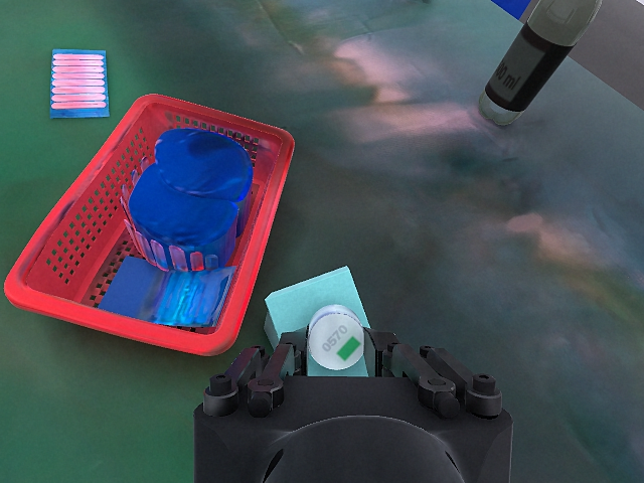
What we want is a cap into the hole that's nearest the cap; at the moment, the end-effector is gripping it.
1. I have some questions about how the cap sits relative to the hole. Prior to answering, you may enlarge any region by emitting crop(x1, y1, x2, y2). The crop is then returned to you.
crop(260, 220, 420, 380)
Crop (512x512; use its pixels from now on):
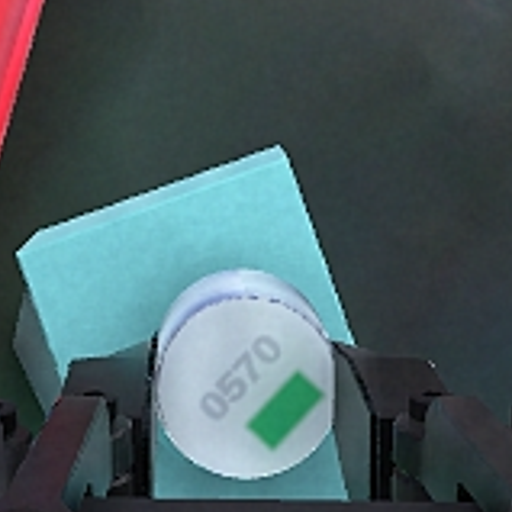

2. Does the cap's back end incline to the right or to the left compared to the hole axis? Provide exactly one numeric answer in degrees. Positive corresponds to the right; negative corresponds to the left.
1

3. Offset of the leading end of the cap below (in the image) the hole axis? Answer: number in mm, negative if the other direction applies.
-8

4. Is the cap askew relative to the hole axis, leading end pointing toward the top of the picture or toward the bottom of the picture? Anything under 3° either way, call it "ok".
ok

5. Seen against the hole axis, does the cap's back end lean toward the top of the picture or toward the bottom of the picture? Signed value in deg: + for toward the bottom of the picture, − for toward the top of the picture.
1
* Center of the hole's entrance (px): (227, 384)
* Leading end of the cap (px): (241, 354)
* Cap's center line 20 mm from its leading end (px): (245, 384)
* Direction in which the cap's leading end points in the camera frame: [0.00, -0.02, 1.00]

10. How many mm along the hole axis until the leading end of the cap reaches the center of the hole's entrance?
Hard to tell when looking along the axis: probably 0 to 16 mm. A look from the side would settle it.
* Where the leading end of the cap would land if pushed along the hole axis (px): (240, 341)
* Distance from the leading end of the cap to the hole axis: 9 mm
